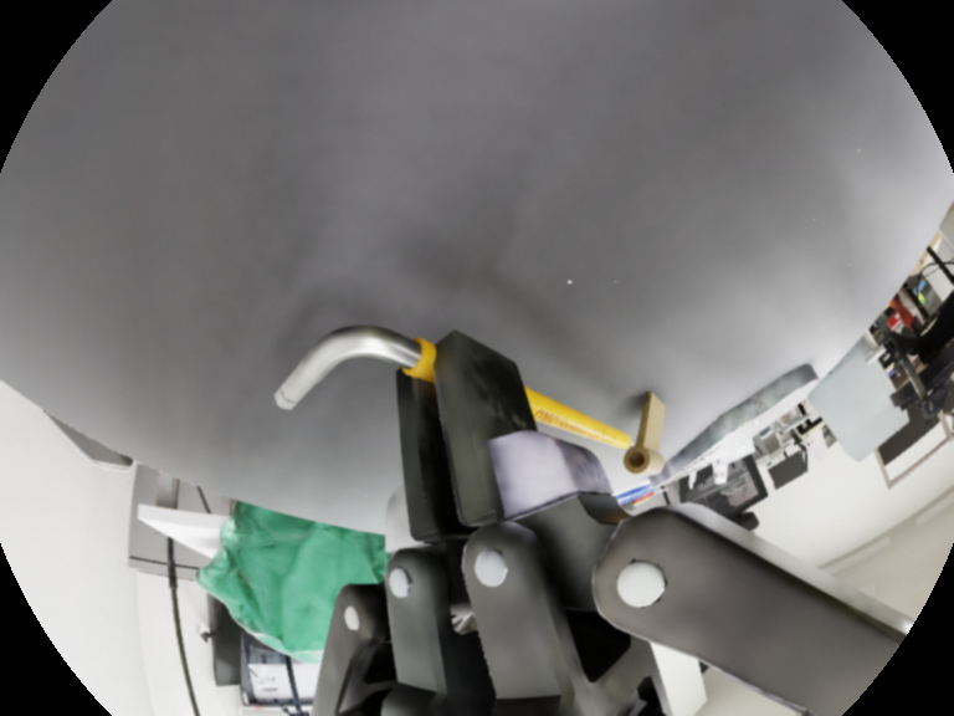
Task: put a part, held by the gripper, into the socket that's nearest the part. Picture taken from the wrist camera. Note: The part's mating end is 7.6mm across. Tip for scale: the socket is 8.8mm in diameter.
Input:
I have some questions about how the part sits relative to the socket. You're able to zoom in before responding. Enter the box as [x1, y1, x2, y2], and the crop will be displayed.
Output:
[580, 390, 710, 520]
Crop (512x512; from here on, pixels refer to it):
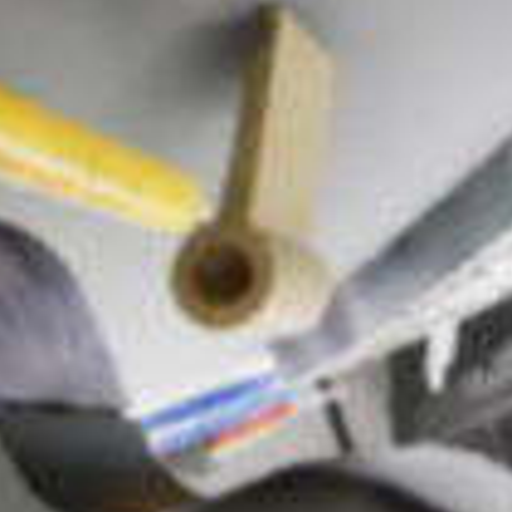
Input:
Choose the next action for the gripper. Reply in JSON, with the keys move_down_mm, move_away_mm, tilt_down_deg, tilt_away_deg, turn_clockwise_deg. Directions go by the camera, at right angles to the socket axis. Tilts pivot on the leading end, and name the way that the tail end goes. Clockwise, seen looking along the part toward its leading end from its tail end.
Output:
{"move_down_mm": 7.2, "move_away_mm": -3.2, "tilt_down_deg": 0, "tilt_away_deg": 0, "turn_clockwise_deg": 0}
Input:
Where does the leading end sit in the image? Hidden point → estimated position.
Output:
(199, 211)
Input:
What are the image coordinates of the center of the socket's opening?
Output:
(221, 274)
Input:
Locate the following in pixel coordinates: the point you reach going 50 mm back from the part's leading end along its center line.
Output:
(59, 157)
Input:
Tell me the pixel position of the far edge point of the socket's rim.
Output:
(193, 266)
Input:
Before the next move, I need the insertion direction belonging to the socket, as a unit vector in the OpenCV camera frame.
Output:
[0.66, 0.31, 0.69]
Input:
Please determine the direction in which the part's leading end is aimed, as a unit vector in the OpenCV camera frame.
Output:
[0.65, 0.31, 0.69]
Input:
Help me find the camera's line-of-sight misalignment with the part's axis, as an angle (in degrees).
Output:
18°
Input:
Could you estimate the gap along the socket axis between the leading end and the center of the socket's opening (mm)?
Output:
8.3 mm
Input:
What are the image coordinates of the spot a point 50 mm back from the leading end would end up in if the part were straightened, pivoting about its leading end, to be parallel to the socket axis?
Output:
(56, 160)
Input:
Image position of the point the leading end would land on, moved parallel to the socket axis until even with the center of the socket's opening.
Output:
(216, 217)
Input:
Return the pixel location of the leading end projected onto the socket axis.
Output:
(204, 271)
